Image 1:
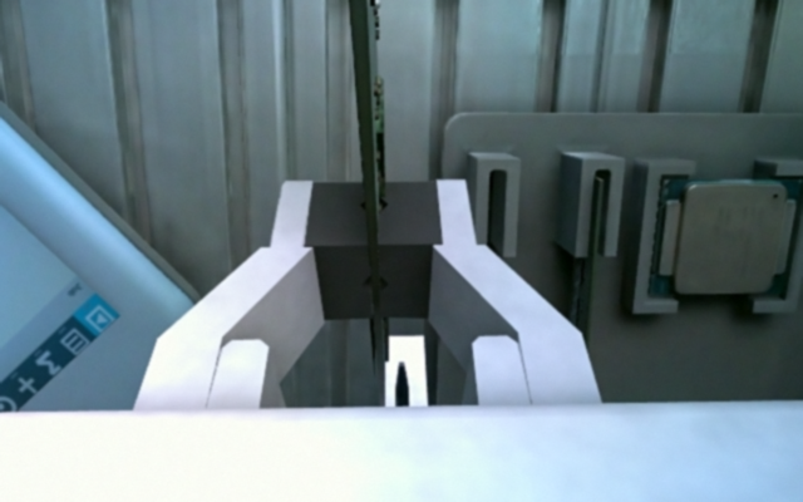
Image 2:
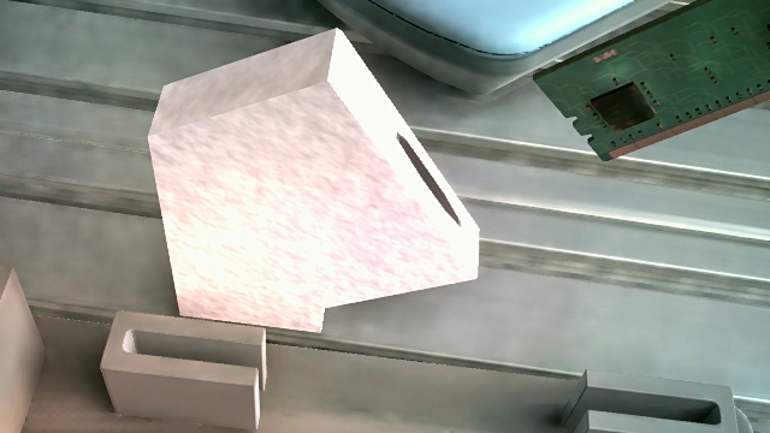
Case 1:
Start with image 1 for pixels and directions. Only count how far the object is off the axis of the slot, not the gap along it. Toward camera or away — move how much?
2.1 mm away from the camera.
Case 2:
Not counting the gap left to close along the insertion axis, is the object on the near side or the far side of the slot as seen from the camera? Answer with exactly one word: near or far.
near
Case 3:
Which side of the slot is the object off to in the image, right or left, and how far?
Left, 5.9 mm
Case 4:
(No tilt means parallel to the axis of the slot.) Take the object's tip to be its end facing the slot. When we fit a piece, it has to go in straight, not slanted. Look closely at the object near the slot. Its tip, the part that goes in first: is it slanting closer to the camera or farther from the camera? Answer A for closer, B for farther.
B
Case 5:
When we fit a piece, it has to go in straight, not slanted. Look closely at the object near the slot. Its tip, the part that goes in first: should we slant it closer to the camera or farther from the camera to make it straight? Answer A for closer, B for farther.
A
